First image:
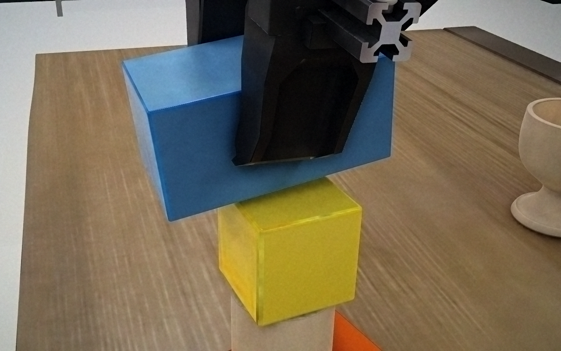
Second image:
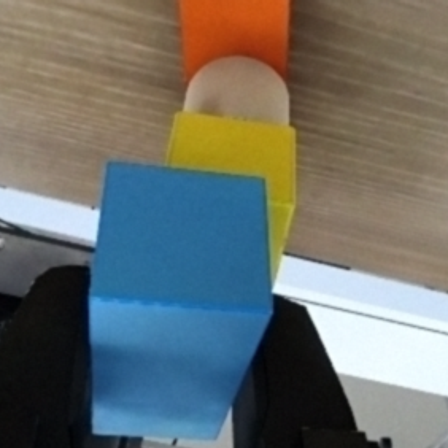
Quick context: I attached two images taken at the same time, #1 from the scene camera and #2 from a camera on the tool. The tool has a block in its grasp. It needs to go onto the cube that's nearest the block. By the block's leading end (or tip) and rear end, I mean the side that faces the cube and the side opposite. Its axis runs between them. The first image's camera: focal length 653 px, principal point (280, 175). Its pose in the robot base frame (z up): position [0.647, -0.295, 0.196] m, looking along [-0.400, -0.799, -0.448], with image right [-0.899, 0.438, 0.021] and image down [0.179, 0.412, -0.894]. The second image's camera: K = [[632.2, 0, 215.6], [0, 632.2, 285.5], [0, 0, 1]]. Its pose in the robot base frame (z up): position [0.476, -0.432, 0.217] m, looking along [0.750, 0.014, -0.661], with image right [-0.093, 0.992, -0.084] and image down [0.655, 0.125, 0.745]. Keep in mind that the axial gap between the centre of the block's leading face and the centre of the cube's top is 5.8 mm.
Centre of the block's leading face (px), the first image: (265, 159)
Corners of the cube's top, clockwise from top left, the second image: (158, 185), (297, 203), (274, 294), (155, 279)
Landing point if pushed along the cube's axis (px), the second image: (176, 244)
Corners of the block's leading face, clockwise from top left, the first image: (141, 160), (341, 108), (392, 157), (169, 223)
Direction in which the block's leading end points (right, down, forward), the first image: [0.06, 0.82, 0.57]
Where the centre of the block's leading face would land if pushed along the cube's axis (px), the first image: (264, 178)
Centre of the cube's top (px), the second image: (220, 244)
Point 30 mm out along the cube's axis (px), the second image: (208, 350)
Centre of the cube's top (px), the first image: (287, 193)
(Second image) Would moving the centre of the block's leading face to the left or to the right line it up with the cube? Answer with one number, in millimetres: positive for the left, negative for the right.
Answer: -10
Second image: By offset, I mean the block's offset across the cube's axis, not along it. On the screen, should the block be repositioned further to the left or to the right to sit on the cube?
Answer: It should be repositioned further to the right.
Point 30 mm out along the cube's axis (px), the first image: (291, 83)
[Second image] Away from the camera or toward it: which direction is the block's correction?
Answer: Toward the camera.
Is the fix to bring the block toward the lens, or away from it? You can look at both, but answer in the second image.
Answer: Toward the lens, 2 mm.
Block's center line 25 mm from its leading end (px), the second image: (168, 363)
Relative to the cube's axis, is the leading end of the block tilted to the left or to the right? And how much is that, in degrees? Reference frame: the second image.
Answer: Left, 6°
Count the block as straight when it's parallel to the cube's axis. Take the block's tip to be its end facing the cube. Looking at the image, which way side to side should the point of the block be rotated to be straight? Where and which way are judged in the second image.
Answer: Right
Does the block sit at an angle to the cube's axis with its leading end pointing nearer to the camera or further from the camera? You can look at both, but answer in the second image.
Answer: Nearer
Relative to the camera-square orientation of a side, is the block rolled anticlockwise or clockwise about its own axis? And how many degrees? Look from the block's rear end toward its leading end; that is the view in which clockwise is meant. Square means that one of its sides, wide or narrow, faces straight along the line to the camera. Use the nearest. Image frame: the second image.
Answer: Clockwise, 4°
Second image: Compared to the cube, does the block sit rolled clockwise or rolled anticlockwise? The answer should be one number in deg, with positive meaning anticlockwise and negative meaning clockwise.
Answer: -4
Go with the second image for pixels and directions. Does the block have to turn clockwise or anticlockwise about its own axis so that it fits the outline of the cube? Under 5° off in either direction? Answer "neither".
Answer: neither
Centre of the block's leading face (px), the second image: (173, 262)
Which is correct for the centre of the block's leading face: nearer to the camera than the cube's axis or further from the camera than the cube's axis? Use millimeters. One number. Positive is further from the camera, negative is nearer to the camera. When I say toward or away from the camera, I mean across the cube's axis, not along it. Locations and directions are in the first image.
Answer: +8
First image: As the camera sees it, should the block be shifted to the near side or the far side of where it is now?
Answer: the near side
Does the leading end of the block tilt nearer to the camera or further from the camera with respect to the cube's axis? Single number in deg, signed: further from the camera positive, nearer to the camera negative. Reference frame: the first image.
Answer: +8
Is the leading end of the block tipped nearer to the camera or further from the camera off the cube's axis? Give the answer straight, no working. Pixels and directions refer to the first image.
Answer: Further
